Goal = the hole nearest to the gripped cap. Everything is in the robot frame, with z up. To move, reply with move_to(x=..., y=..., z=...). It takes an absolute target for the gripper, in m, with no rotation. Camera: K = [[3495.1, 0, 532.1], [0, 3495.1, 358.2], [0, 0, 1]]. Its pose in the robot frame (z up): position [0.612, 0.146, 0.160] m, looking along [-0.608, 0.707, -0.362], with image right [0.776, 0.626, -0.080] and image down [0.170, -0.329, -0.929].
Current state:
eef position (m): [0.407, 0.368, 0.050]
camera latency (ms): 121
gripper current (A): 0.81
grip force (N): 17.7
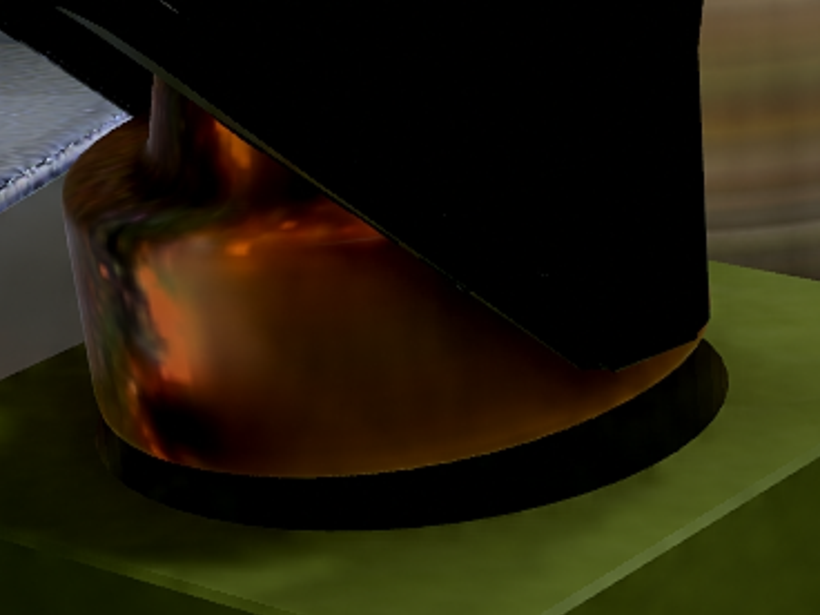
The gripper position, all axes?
[0.407, 0.368, 0.050]
